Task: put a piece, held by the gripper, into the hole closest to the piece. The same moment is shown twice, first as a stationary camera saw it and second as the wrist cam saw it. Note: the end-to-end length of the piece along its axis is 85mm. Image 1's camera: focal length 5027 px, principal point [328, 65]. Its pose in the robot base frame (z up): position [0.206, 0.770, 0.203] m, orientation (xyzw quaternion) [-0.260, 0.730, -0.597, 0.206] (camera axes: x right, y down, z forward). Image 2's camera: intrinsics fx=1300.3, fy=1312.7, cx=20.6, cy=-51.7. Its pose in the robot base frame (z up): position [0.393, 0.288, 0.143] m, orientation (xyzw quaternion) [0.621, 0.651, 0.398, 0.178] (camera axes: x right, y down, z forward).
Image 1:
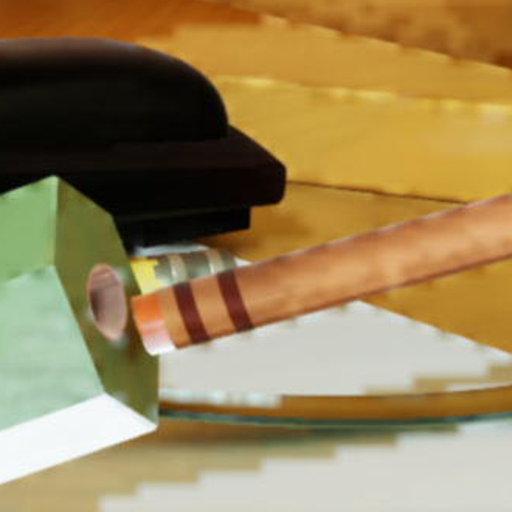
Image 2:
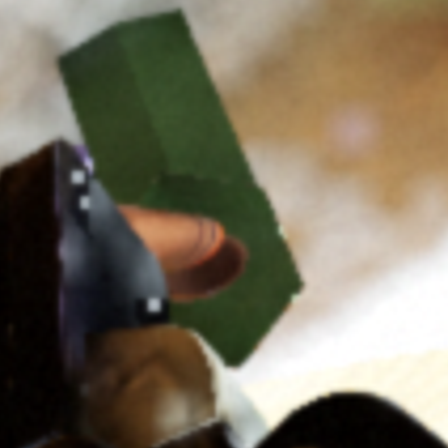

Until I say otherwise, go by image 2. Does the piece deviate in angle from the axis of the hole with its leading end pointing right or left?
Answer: Right
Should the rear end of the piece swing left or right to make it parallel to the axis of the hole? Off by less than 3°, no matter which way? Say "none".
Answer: Right
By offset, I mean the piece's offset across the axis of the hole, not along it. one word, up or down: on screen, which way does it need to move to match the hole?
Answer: down
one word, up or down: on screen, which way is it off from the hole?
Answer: up
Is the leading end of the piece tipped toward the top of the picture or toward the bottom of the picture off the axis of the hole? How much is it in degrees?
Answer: Down, 1°
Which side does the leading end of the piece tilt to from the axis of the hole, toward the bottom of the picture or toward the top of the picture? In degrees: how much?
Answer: Down, 1°
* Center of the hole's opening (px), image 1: [108, 301]
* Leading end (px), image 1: [138, 327]
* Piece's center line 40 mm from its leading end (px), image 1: [488, 231]
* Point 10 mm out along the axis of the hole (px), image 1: [190, 272]
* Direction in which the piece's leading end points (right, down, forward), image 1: [-0.96, 0.26, -0.01]
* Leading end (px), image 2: [187, 244]
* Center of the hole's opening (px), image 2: [200, 268]
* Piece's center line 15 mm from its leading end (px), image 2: [152, 241]
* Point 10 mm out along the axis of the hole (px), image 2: [197, 269]
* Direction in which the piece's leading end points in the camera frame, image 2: [0.43, 0.22, 0.87]
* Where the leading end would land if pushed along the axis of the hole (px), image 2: [188, 244]
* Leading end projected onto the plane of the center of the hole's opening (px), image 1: [121, 333]
